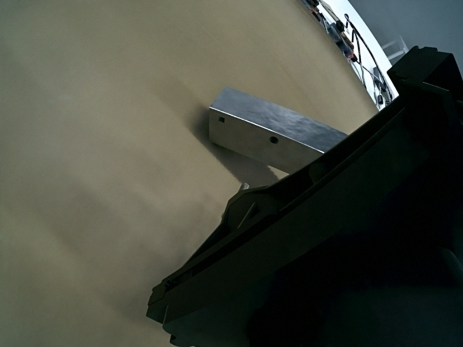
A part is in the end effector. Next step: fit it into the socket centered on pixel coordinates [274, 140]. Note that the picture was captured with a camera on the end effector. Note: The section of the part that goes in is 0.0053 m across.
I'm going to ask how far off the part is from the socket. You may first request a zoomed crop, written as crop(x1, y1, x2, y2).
crop(190, 110, 290, 210)
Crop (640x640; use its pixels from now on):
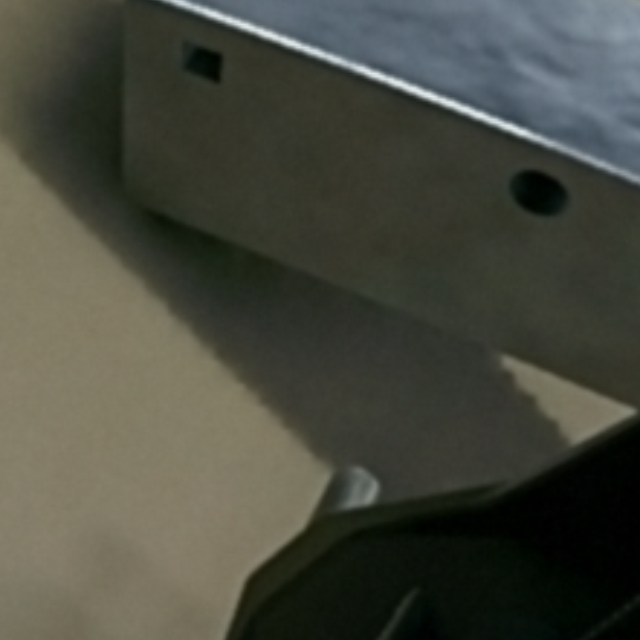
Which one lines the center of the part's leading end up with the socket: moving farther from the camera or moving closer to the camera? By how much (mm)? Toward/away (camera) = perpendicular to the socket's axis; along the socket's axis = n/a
16 mm closer
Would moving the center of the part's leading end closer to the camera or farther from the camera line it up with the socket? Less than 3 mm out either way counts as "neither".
closer
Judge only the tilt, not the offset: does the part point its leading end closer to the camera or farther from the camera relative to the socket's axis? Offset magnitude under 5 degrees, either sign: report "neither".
neither
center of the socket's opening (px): [539, 193]
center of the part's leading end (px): [359, 478]
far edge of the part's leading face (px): [354, 489]
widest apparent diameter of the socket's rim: 65 px
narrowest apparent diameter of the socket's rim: 42 px
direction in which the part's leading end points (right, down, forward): [0.43, -0.75, 0.50]
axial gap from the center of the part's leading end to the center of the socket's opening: 32 mm
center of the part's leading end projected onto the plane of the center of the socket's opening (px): [464, 259]
